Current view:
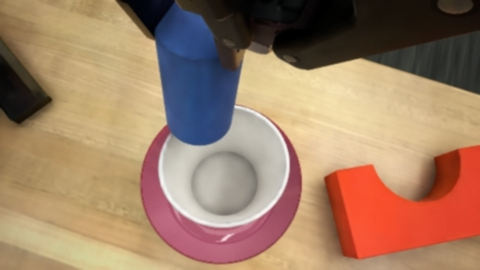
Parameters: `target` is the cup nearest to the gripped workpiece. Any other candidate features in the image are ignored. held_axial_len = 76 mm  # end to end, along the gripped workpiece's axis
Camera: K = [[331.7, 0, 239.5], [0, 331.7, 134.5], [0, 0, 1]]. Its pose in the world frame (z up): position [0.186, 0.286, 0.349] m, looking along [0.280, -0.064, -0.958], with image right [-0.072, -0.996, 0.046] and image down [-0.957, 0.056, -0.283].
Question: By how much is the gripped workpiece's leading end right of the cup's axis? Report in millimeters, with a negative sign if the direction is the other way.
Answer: -11.6
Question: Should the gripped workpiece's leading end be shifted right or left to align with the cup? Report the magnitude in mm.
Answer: right, 11.6 mm
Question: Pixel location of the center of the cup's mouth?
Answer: (224, 162)
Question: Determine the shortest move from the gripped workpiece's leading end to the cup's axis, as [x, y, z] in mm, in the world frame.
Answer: [-27.9, -13.8, 0.0]
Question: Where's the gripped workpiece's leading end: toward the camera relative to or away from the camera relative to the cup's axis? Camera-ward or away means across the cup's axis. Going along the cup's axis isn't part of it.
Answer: away
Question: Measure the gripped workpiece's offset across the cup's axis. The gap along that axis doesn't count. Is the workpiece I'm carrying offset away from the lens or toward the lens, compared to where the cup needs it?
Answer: It's offset away from the lens.
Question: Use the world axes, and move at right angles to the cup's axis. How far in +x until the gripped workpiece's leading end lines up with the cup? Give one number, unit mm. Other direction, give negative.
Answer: -27.9
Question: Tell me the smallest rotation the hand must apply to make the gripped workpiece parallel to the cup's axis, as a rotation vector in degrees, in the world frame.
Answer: [-6, -11, 0]
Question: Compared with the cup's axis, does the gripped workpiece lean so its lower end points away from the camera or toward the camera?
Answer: toward
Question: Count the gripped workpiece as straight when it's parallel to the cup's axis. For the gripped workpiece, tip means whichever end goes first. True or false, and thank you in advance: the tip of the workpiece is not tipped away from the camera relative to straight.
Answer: True
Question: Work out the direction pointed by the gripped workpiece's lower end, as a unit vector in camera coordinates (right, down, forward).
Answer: [-0.13, 0.47, 0.87]
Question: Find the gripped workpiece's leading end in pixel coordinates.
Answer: (199, 117)
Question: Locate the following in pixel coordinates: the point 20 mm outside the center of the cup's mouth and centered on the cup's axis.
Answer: (224, 155)
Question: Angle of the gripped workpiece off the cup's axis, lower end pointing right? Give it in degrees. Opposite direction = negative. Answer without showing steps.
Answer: -7
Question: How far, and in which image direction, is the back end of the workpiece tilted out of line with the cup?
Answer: 7° to the right
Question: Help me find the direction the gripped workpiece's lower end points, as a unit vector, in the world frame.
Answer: [-0.20, 0.10, -0.97]
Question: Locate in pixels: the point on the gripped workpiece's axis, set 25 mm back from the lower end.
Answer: (200, 94)
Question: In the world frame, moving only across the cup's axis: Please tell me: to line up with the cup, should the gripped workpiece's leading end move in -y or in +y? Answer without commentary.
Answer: -y
